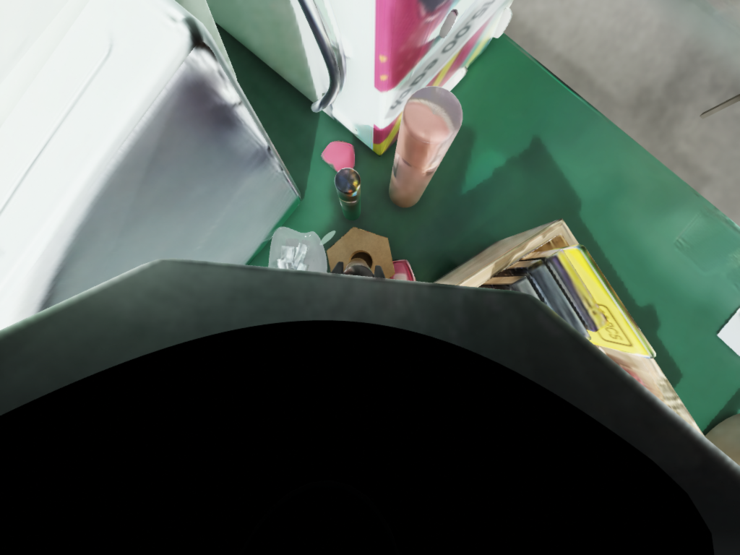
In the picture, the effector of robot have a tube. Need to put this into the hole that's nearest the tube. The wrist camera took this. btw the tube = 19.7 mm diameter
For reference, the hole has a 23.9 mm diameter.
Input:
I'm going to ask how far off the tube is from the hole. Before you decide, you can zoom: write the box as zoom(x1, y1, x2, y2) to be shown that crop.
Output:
zoom(310, 220, 410, 320)
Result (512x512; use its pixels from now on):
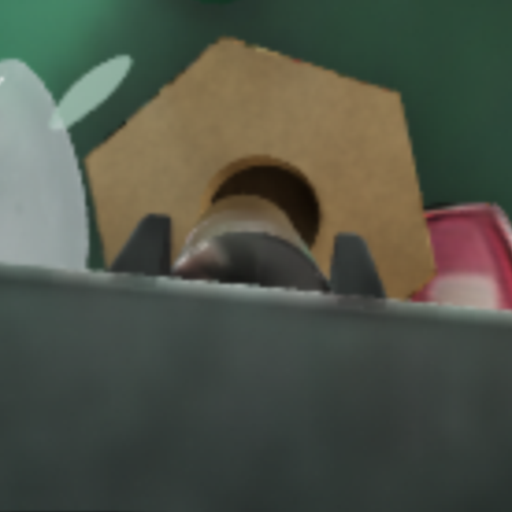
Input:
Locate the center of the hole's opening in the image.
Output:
(259, 216)
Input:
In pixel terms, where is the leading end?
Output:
(243, 247)
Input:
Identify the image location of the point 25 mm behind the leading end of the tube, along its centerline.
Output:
(244, 260)
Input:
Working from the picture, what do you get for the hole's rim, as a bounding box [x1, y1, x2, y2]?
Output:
[198, 155, 320, 276]
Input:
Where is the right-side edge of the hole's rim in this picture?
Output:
(321, 216)
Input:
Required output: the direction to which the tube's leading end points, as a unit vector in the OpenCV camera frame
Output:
[-0.05, -0.12, 0.99]
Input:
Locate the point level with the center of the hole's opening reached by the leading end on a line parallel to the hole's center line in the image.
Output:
(248, 251)
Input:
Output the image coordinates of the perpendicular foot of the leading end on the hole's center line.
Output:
(254, 210)
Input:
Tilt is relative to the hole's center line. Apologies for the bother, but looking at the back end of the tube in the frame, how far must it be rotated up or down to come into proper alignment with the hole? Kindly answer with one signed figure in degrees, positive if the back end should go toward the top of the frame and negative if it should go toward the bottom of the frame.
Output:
+7.4°
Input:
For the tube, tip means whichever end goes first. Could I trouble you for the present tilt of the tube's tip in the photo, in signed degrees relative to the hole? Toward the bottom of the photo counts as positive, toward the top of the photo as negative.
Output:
-7.4°
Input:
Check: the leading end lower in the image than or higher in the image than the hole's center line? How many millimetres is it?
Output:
6.8 mm lower
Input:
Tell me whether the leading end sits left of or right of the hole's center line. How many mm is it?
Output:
2.1 mm left
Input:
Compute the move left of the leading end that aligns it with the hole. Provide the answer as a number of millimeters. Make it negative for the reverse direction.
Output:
-2.1
